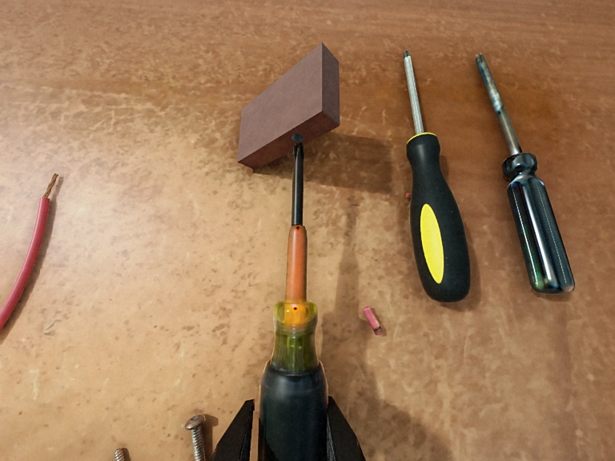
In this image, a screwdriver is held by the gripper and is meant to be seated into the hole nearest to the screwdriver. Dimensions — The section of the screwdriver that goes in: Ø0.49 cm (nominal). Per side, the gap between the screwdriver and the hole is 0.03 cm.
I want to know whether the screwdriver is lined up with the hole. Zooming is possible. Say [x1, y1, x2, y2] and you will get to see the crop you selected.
[260, 120, 360, 220]
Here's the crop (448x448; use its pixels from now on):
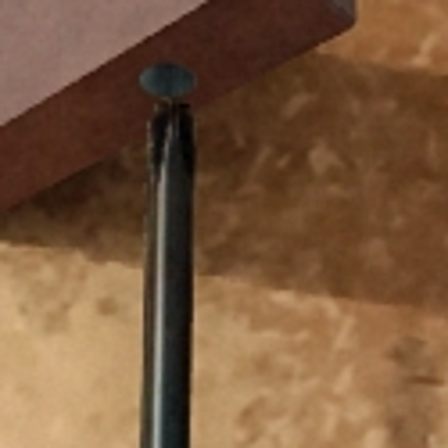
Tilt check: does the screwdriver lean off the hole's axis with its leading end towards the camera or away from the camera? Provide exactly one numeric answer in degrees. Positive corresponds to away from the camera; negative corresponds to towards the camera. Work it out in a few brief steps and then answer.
Leading end at (173, 102)
30 mm back along its center line: (165, 398)
If it were straight, that would be at (165, 389)
The difference has a component of 10.5 px away from the camera
At about 3.55 px/mm, that's 10.5 / 3.55 = 3.0 mm
Its back end leans asin(3.0 / 30) = 6° that way, so its leading end points towards the camera
Answer: -6
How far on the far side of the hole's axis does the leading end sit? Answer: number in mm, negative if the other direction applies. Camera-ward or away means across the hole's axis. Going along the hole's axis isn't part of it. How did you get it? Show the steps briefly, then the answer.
Leading end at (173, 102), hole at (167, 81)
Gap along the axis ≈ 4.0 mm
Pushed straight in, it lands at (174, 67)
Its miss has a component of 13.4 px towards the camera
Scale that way ≈ 6.08 px/mm
Offset = 13.4 / 6.08 = 2.2 mm
Answer: -2.2
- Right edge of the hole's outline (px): (194, 82)
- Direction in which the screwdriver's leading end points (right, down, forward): [0.02, -0.99, 0.15]
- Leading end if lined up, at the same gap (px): (166, 115)
